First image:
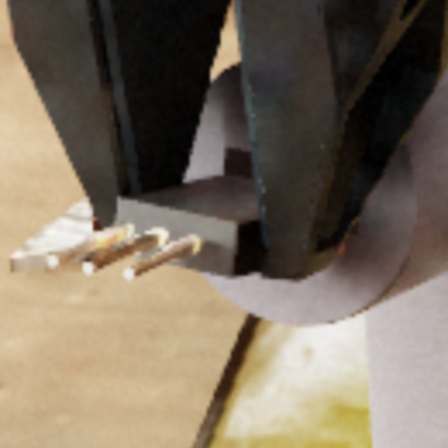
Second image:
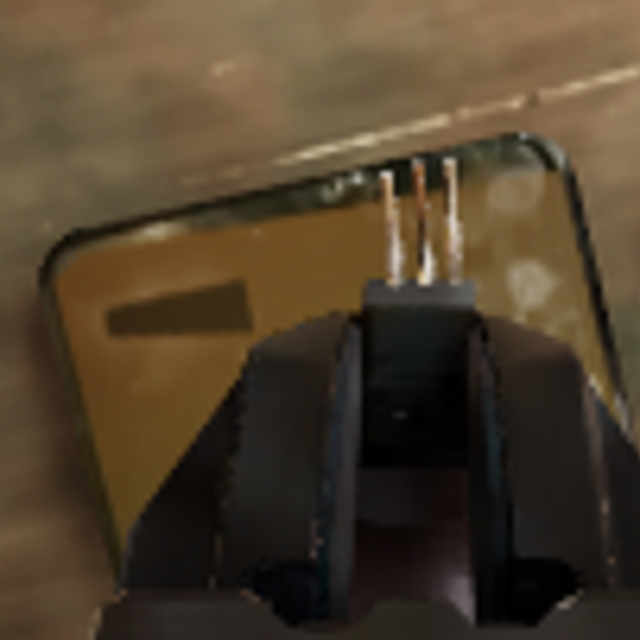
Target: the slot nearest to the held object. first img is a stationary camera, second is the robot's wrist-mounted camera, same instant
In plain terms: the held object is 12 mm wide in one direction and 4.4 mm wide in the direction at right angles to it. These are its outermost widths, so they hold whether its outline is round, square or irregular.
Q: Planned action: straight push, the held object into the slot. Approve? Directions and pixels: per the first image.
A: No. Tilt the held object's rear end 4° toward the bottom of the picture, pivoting on its leading end. Move the held object 1 mm toward the top of the picture and 1 mm nearer to the camera. Then push it straight in.
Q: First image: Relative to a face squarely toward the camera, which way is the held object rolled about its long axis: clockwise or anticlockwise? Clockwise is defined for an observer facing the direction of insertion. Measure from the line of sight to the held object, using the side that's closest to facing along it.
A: clockwise
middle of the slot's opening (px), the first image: (291, 191)
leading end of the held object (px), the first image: (284, 213)
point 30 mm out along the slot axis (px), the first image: (112, 261)
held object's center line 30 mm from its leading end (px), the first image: (97, 261)
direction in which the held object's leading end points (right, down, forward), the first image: [0.34, -0.11, 0.93]
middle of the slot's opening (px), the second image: (408, 452)
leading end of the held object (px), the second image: (407, 432)
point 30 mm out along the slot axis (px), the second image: (410, 188)
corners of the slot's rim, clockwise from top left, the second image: (346, 436), (471, 437), (472, 468), (344, 467)
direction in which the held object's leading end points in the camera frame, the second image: [-0.06, 0.89, 0.45]
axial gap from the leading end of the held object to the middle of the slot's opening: 1 mm
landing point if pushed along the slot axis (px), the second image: (407, 442)
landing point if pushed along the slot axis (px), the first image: (290, 210)
